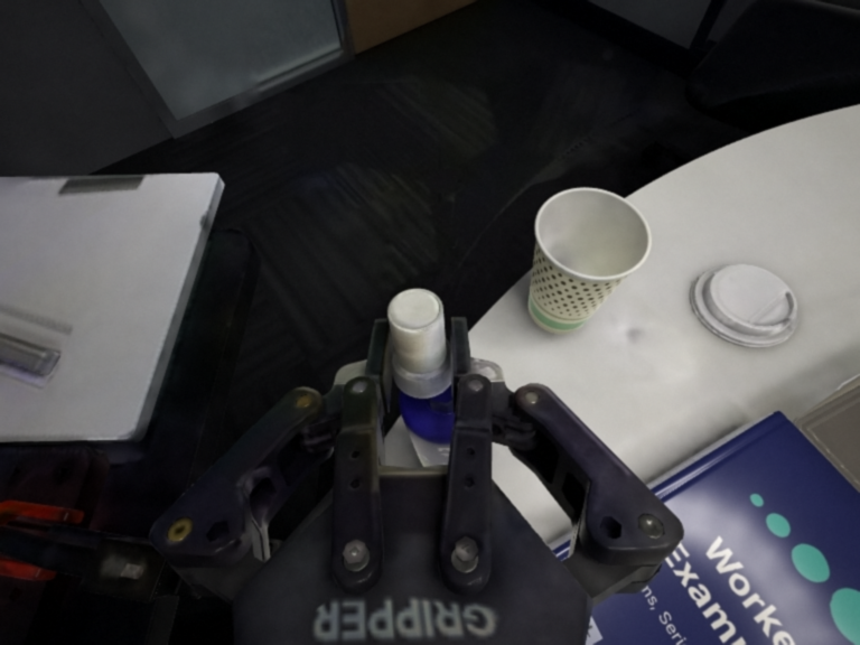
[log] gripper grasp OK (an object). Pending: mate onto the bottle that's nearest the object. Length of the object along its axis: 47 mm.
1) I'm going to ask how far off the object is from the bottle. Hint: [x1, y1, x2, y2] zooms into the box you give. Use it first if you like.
[370, 270, 530, 430]
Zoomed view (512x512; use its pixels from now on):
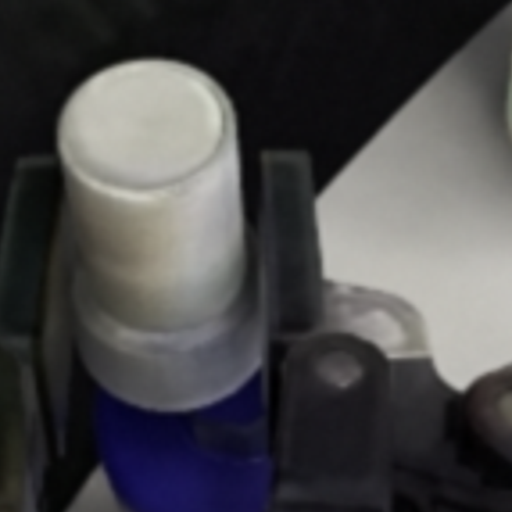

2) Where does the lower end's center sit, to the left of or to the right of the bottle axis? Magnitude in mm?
left, 8.5 mm

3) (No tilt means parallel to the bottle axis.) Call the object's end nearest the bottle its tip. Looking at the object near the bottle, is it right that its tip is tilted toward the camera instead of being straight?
Yes

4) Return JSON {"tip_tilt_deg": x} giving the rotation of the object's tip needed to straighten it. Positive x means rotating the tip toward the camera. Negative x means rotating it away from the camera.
{"tip_tilt_deg": -8}

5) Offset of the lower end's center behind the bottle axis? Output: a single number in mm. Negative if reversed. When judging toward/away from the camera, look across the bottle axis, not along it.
-0.3
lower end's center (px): (173, 323)
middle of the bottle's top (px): (234, 366)
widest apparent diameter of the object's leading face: 196 px
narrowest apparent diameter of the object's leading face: 168 px
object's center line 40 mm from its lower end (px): (151, 158)
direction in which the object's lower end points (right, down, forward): [0.06, 0.60, 0.80]
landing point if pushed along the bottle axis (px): (182, 374)
